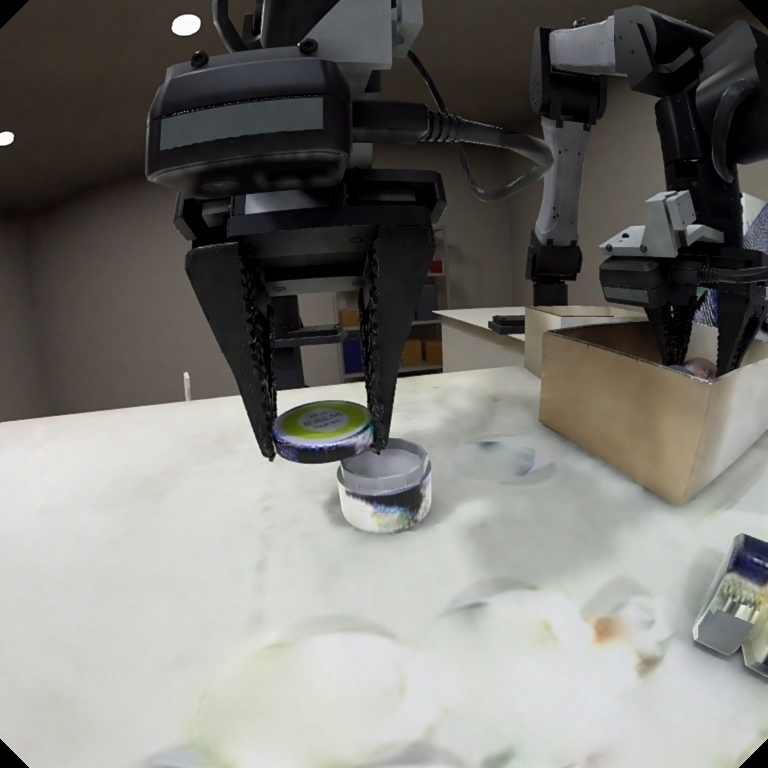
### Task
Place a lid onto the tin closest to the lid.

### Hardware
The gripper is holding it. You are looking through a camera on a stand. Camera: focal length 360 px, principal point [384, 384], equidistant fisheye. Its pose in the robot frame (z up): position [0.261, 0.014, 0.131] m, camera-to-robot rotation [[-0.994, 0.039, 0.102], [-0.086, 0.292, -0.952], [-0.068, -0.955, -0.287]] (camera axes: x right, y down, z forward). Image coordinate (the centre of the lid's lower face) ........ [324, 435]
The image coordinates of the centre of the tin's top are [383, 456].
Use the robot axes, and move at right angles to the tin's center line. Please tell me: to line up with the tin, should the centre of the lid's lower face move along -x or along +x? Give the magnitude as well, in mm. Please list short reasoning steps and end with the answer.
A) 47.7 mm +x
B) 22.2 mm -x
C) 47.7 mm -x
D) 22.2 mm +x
Move right ≈ 22.5 mm, along [-0.98, -0.21, 0.00]
Move farther from the camera ≈ -0.6 mm, along [0.21, -0.98, 0.00]
x: 22.5 × -0.98 + -0.6 × 0.21 = -22.2 mm
So: B
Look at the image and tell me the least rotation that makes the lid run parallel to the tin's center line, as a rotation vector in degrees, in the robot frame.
[4, 2, 0]
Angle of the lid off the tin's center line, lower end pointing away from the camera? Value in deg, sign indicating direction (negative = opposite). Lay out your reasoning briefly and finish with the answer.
If it were straight, the lid would be seen about 66° from end-on
It's seen about 62° from end-on
Its tail end leans 66 - 62 = 4° closer to the camera, so its lower end points farther from the camera
So: 4
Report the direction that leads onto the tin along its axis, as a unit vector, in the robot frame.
[0.00, 0.00, -1.00]
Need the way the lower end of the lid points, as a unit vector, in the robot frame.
[0.04, -0.07, -1.00]
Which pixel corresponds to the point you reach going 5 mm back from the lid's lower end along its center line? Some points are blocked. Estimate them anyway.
[322, 424]
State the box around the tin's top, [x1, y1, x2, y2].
[340, 437, 426, 478]
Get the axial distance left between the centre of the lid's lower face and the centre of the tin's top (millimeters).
11.4
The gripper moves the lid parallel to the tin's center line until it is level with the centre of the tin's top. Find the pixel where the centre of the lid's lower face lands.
[327, 461]
